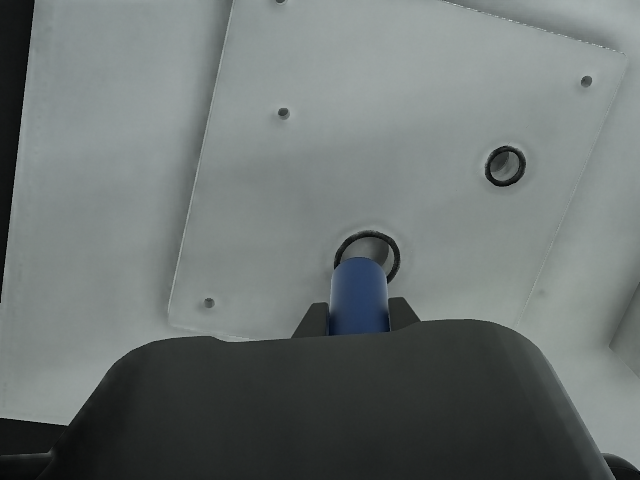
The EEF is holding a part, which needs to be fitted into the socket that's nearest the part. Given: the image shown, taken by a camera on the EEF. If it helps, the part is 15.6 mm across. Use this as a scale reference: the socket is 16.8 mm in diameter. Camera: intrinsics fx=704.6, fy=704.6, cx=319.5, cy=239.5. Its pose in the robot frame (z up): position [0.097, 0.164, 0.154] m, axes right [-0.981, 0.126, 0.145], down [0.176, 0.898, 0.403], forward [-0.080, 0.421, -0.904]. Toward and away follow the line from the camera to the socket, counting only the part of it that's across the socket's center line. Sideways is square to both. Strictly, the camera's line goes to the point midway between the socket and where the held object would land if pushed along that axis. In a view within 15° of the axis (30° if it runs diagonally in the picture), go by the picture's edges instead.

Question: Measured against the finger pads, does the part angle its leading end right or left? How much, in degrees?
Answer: 0°
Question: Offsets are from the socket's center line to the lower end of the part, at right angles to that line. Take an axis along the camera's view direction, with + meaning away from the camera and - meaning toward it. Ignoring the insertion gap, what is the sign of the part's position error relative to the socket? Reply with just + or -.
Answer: -
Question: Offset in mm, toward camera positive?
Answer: 3.6 mm
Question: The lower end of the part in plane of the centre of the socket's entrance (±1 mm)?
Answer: no
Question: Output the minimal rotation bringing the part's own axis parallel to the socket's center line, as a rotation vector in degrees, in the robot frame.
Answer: [-1, -11, 0]
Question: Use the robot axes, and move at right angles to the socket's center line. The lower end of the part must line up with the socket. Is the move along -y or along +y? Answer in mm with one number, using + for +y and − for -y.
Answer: 2.2
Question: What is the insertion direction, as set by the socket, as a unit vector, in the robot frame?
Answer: [0.00, 0.00, -1.00]
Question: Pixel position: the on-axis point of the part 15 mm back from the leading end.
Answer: (359, 307)
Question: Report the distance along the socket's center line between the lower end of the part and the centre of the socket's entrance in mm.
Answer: 14.4 mm
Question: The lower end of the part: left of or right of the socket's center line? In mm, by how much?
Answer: 4.5 mm left
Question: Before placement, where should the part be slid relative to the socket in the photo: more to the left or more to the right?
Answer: It should be slid more to the right.
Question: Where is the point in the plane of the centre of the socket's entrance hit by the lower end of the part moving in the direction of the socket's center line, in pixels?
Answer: (349, 259)
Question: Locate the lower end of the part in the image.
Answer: (358, 280)
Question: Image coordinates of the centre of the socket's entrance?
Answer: (367, 262)
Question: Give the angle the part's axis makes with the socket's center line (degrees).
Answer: 11
